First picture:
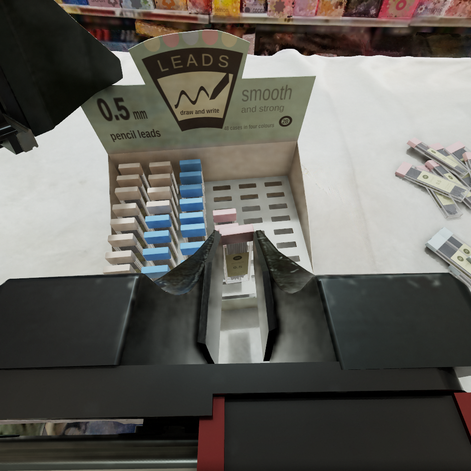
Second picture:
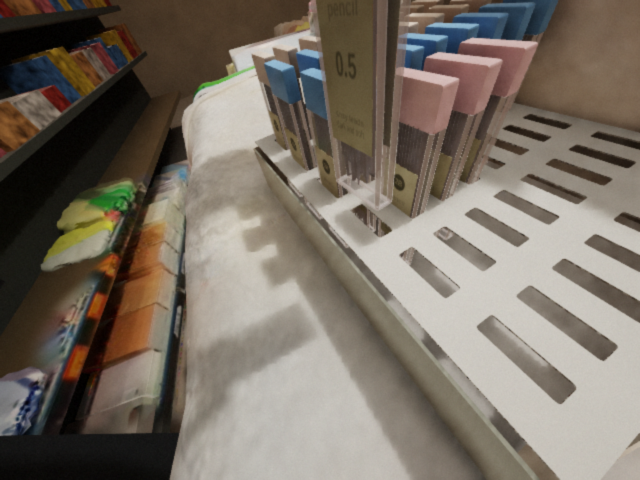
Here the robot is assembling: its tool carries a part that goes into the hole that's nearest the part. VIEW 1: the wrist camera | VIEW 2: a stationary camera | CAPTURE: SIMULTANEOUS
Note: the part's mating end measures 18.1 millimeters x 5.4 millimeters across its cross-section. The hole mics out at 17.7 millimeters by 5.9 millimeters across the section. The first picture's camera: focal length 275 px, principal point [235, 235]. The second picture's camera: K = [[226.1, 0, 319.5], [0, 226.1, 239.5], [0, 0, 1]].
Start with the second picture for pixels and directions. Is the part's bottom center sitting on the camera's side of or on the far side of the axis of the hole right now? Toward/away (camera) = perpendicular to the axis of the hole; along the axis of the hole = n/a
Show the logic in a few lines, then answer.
The second picture: bottom at [361, 192], hole at [370, 219]
The first picture: bottom at [237, 279], hole at [230, 280]
Let g be the gap along the axis, d the offset away from the second picture's camera, and s the offset to the right in the second picture
s ≈ -2.5 mm
In the second picture it looks 7.6 mm out along the axis: 0.7 g + 0.72 d + 0.02 s = 7.6
In the first picture it looks 5.0 mm across the axis (right is positive): -0.83 d + 0.56 s = 5.0
Solving: g = 18.9 mm, d = -7.7 mm
So: camera's side
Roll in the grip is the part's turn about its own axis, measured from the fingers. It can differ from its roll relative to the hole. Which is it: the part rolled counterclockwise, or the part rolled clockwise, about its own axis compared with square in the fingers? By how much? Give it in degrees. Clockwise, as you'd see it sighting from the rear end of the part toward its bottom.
counterclockwise, 8 degrees
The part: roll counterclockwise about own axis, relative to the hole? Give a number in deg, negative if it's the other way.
3
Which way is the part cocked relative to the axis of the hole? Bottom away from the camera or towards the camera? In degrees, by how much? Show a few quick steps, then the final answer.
If it were straight, the part would be seen about 51° from end-on
It's seen about 52° from end-on
Its rear end leans 52 - 51 = 1° away from the camera, so its bottom points towards the camera
So: towards, 1 degree
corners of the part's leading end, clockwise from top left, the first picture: [225, 277], [248, 274], [249, 280], [226, 284]
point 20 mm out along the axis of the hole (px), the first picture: [230, 271]
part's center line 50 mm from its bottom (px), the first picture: [236, 249]
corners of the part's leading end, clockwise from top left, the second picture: [335, 182], [349, 174], [392, 203], [376, 213]
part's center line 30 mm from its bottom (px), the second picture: [356, 56]
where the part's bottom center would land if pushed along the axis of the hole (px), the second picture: [362, 236]
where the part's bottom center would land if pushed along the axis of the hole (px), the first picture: [237, 287]
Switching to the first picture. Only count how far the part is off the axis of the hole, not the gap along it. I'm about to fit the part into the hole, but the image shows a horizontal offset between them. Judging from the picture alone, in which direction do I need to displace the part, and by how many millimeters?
Left, 5.2 mm.
